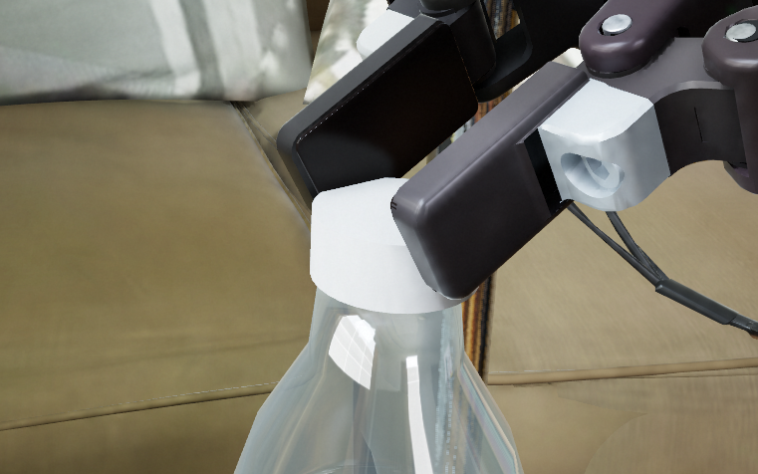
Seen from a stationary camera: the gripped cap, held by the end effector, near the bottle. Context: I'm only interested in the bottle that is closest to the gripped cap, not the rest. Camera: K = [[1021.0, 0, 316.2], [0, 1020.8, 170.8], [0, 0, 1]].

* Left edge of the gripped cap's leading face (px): (310, 266)
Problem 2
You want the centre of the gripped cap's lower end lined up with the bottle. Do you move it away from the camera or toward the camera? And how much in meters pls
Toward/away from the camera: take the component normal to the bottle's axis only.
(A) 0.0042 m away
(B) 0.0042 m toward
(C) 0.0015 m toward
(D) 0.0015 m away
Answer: C
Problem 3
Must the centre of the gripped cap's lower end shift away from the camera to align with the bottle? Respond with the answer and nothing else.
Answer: No
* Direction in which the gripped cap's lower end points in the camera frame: [-0.03, 0.93, 0.35]
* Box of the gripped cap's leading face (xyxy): [309, 237, 479, 313]
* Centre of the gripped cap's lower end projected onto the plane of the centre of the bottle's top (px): (393, 287)
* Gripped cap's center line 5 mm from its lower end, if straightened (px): (395, 246)
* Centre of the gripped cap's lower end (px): (394, 272)
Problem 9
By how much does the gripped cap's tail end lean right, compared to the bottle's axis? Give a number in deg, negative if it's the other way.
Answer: 1
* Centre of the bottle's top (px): (388, 290)
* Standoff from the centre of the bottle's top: 0.0028 m
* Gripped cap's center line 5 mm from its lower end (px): (396, 246)
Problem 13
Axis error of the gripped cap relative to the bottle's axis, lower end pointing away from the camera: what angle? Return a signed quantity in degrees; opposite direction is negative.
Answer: 0
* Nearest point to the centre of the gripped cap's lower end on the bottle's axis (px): (389, 276)
